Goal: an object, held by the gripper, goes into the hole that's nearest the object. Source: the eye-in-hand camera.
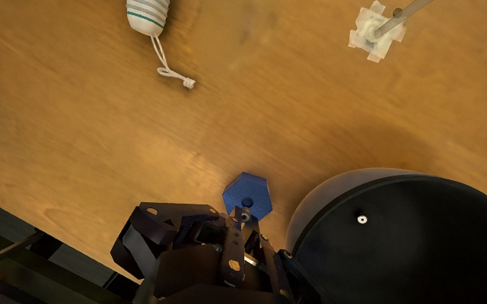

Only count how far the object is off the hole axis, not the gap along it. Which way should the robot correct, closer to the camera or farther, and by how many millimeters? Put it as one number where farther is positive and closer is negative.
+3.3 mm
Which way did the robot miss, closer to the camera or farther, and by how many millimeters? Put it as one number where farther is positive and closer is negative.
-3.3 mm
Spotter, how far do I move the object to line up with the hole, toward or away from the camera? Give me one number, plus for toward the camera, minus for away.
-3.3 mm
